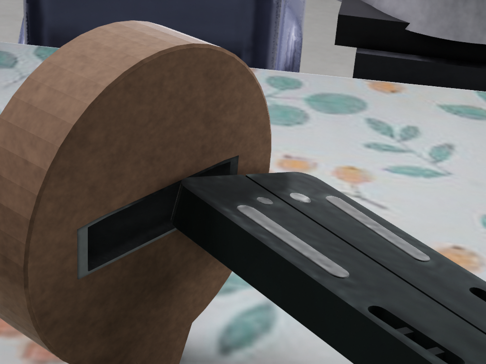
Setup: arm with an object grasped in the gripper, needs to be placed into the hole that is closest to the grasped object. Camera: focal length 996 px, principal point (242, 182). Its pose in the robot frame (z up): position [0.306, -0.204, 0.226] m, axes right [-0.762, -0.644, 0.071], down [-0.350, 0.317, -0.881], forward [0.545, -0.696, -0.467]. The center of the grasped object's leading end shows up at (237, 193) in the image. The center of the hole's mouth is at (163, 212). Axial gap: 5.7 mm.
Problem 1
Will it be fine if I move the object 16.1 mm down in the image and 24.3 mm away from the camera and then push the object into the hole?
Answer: No. That move goes the wrong way. Swing the object's tail end 7° up in the image and 6° away from the camera, pivoting on its leading end. Twist it 13° counterclockwise, as seen from its tail end. Move the object 16.1 mm down in the image and 24.3 mm toward the camera. Then slide it straight in.

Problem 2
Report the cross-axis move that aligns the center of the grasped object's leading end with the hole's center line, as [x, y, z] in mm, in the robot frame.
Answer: [0.0, 29.1, 1.5]

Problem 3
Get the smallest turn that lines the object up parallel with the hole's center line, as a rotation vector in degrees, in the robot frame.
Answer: [0, 2, 9]

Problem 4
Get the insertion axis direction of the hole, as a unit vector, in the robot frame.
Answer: [1.00, 0.00, 0.00]

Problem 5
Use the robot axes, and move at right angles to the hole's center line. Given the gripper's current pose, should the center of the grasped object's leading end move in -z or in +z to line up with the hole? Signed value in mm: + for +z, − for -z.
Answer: 1.5

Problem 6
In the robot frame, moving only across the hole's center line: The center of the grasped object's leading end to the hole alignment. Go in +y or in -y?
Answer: +y
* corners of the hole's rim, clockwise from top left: (87, 225), (230, 159), (227, 201), (87, 271)
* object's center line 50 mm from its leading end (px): (345, 266)
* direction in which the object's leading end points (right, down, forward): [-0.64, -0.43, 0.63]
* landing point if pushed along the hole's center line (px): (224, 186)
